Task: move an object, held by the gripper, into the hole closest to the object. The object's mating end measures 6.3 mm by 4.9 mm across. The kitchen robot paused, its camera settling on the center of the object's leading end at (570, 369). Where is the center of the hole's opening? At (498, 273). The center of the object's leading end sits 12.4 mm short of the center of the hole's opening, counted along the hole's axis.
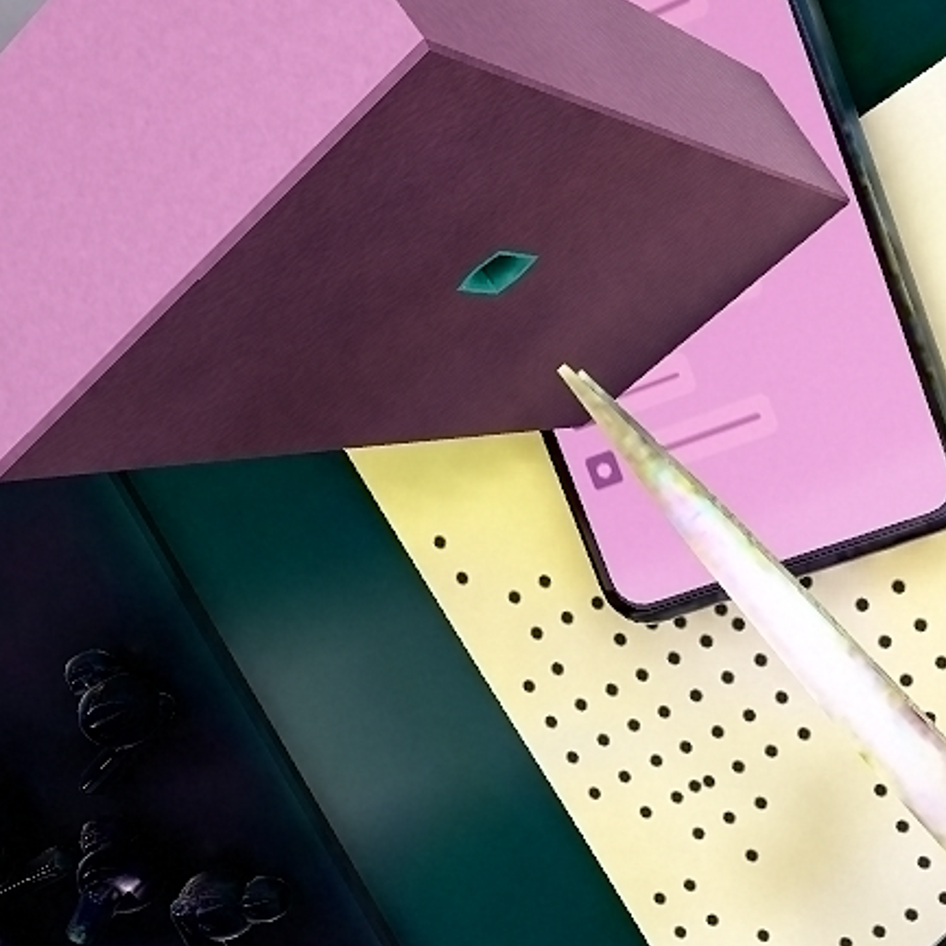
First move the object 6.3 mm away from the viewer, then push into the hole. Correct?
Not yet. That move goes the wrong way. Tilt the object's tail end 5° to the left, pivoting on its leading end. Turn it 12° anticlockwise, as seen from its tail end. Move the object 6.3 mm toward the viewer. Then slide it straight in.
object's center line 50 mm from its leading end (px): (828, 662)
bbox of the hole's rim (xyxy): [462, 254, 532, 290]
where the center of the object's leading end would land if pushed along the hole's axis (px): (510, 289)
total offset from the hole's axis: 6.3 mm
